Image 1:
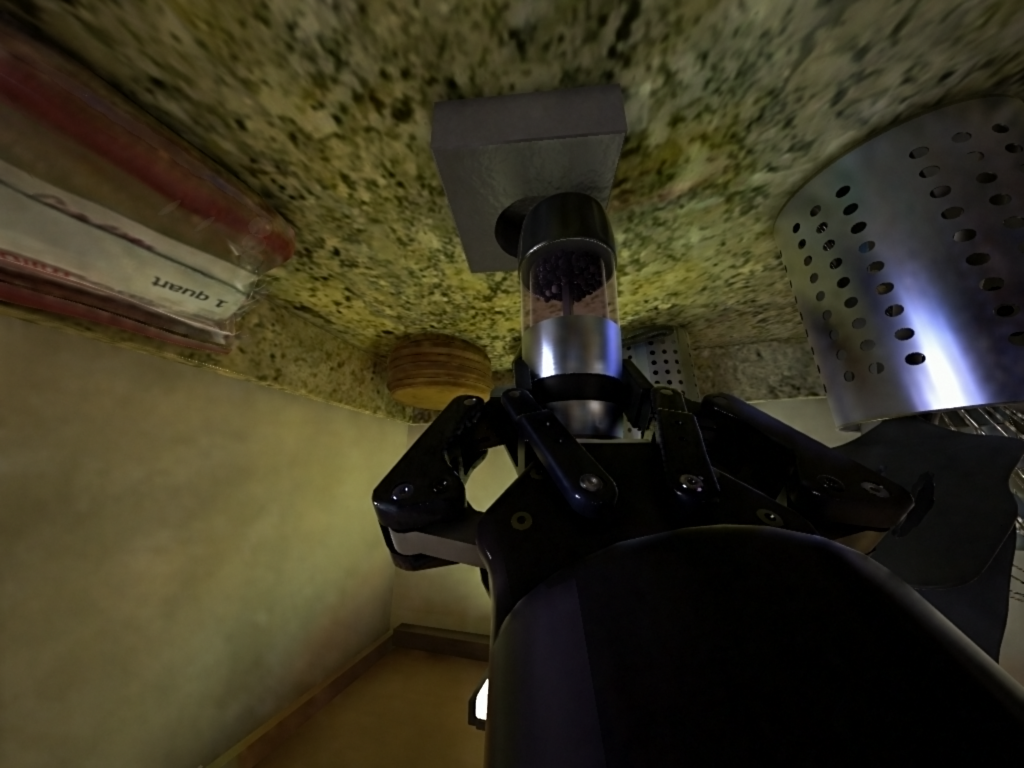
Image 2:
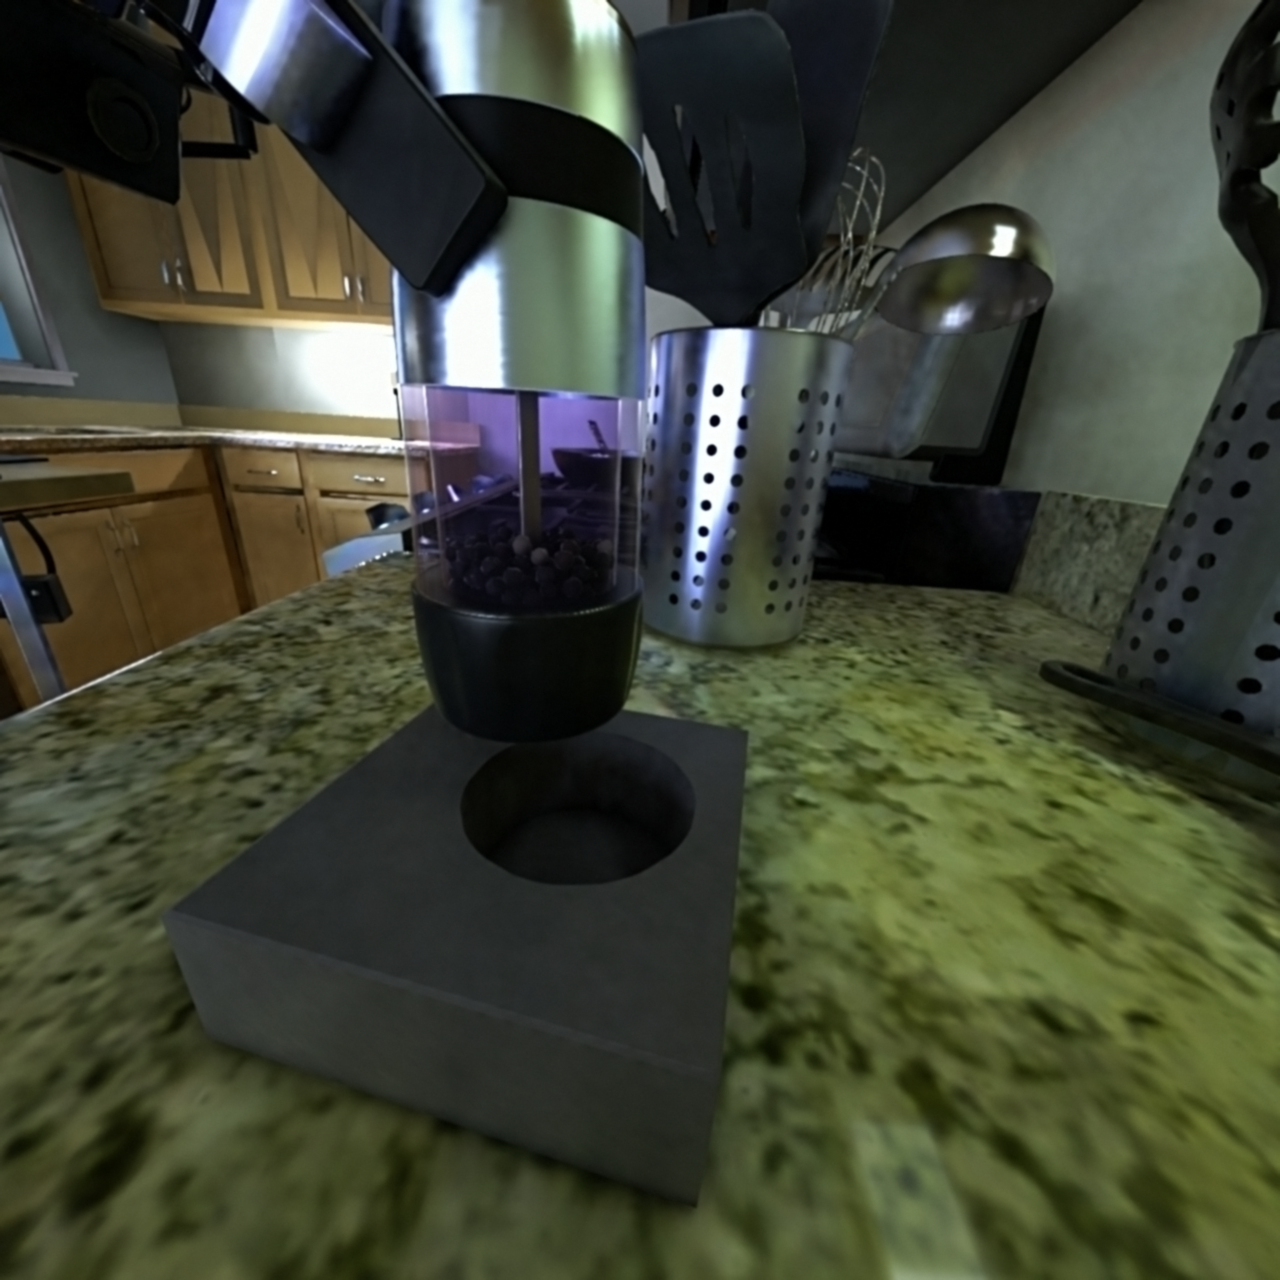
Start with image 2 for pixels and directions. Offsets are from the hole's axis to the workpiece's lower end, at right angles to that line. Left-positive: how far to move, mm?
-12.7 mm
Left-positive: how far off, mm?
12.7 mm
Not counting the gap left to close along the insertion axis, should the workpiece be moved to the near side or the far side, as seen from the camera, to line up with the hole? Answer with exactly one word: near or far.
near
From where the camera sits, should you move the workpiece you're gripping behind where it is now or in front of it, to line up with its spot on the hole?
In front
